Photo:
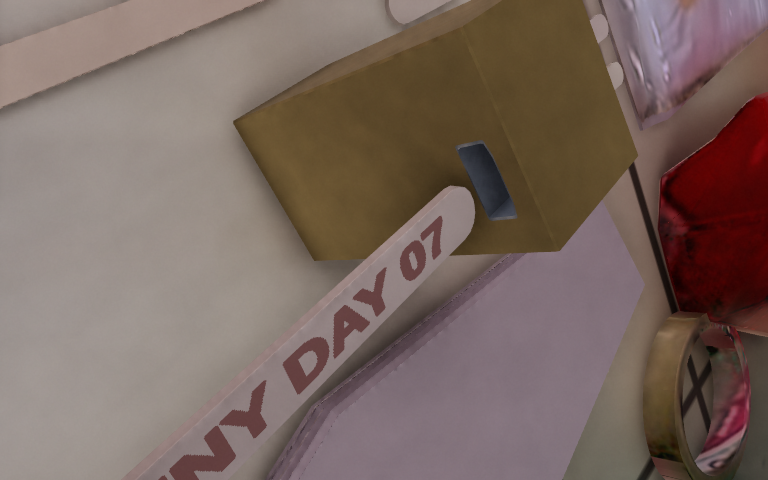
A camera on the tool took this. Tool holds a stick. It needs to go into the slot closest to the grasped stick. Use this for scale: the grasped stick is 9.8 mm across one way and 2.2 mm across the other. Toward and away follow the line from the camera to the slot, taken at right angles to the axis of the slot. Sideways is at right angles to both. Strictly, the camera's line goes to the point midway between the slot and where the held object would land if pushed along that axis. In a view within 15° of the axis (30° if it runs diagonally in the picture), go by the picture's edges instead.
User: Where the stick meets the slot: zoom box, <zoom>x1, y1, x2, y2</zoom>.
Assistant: <zoom>250, 90, 540, 380</zoom>
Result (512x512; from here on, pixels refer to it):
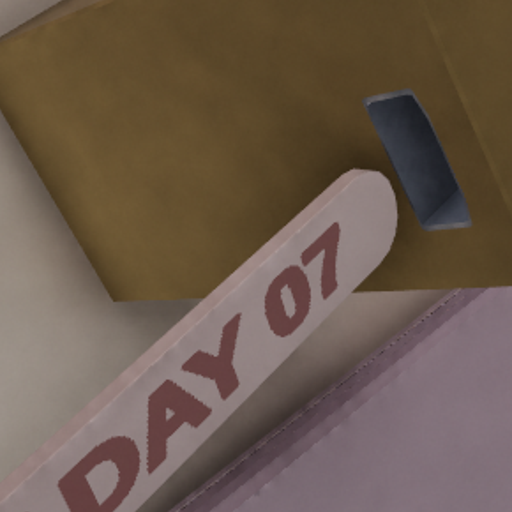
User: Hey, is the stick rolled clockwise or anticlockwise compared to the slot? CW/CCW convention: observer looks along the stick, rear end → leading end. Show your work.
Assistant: Across its leading end, its midline runs from (379, 162) to (395, 226)
Matched to the slot, that would run from (372, 162) to (402, 226)
So it's rolled about 13° clockwise
Answer: Clockwise
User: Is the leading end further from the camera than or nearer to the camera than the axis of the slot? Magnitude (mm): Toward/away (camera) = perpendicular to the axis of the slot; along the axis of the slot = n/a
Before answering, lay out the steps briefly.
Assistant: Leading end at (387, 194), slot at (419, 162)
Gap along the axis ≈ 2.6 mm
Pushed straight in, it lands at (401, 181)
Its miss has a component of 26.0 px further from the camera
Scale that way ≈ 7.16 px/mm
Offset = 26.0 / 7.16 = 3.6 mm
Answer: 3.6 mm further
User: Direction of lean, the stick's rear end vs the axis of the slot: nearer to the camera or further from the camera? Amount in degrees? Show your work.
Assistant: Leading end at (387, 194)
30 mm back along its center line: (191, 382)
If it were straight, that would be at (190, 382)
The difference has a component of 0.8 px nearer to the camera
At about 5.72 px/mm, that's 0.8 / 5.72 = 0.1 mm
Its rear end leans asin(0.1 / 30) = 0° that way
Answer: 0°
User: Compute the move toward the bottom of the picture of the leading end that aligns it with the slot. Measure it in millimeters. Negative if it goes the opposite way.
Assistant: -0.1
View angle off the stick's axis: 48°
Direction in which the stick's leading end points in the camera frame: [0.62, -0.55, 0.56]
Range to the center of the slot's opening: 10.9 cm
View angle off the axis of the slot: 46°
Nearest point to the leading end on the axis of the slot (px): (405, 175)
